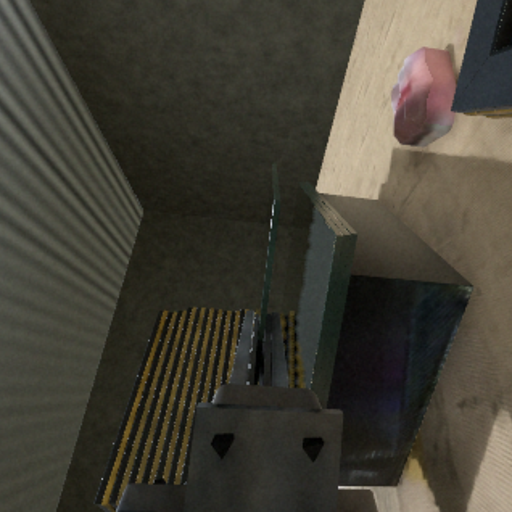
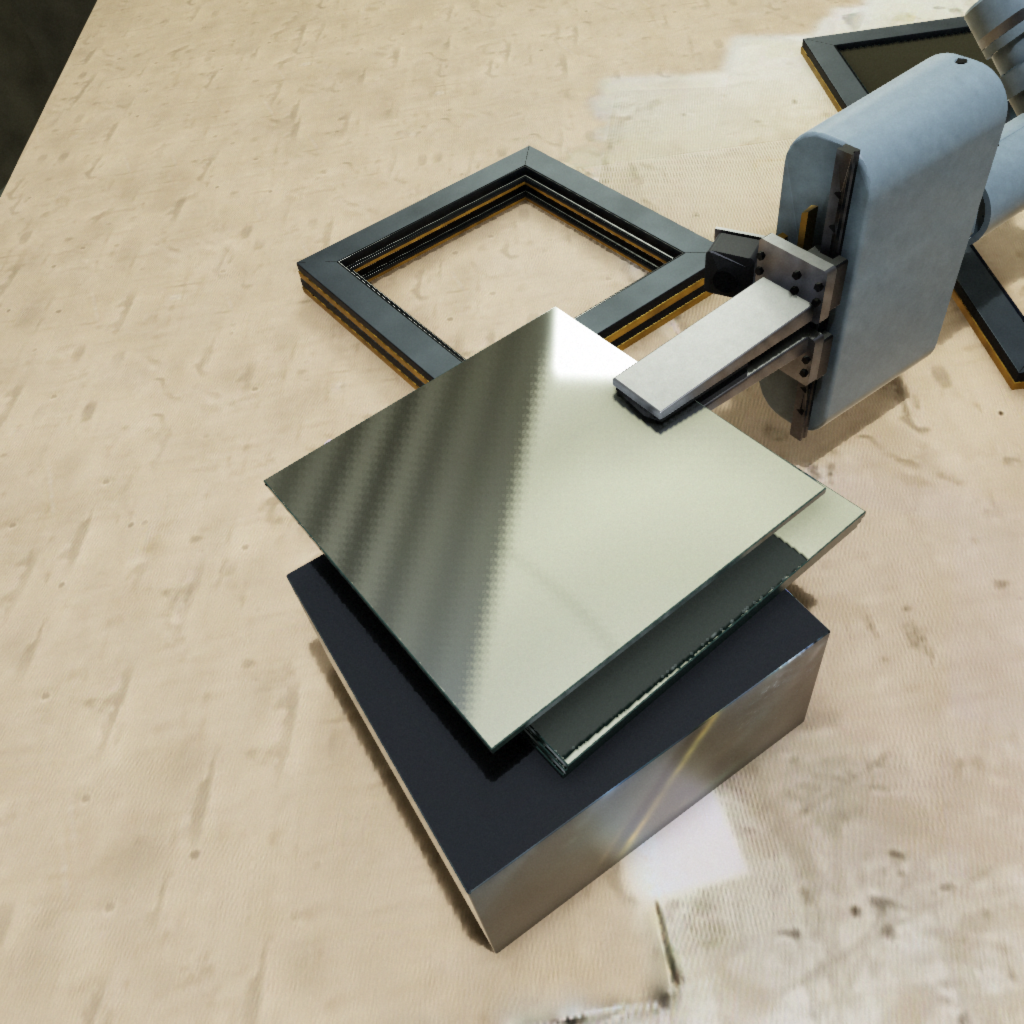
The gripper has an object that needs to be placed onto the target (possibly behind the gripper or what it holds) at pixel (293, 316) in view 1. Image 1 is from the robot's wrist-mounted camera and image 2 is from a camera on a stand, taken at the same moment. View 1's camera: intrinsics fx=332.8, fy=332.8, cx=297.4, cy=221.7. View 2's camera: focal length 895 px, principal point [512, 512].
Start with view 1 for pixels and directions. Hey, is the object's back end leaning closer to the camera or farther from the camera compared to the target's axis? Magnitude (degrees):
0°
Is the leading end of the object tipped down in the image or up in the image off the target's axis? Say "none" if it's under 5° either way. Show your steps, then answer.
Leading end at [264, 288]
10 mm back along its center line: [249, 287]
If it were straight, that would be at [249, 287]
The difference has a component of 0.1 px up in the image
At about 1.46 px/mm, that's 0.1 / 1.46 = 0.1 mm
Its back end leans asin(0.1 / 10) = 1° that way, so its leading end points down in the image
So: none
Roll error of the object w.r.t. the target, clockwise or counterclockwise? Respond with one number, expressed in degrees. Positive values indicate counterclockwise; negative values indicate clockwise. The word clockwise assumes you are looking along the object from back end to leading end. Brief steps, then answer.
Across its leading end, its midline runs from [252, 383] to [277, 175]
Matched to the target, that would run from [252, 385] to [277, 175]
So it's rolled about 1° clockwise
So: -1
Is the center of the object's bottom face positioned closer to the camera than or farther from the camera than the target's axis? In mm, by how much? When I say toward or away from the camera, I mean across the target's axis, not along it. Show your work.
View 1: leading end at [264, 288], target at [293, 316]
View 2: leading end at [530, 488], target at [583, 510]
Let g be the gap along the axis, d the offset away from view 1's camera, and s the offset downward in view 1
s ≈ -17.1 mm
In view 1 it looks 21.8 mm out along the axis: 0.99 g + 0.13 d = 21.8
In view 2 it looks 10.3 mm out along the axis: 0.64 g - 0.7 d - 0.31 s = 10.3
Solving: g = 20.5 mm, d = 11.6 mm
So: farther, 11.6 mm
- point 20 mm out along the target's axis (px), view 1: [263, 314]
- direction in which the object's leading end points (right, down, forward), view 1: [0.99, 0.11, 0.11]
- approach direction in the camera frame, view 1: [0.99, 0.11, 0.11]
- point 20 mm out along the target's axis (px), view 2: [580, 478]
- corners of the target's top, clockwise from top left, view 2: [323, 509], [594, 336], [867, 511], [567, 767]
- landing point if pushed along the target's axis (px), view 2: [535, 521]
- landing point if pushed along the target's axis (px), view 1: [293, 291]
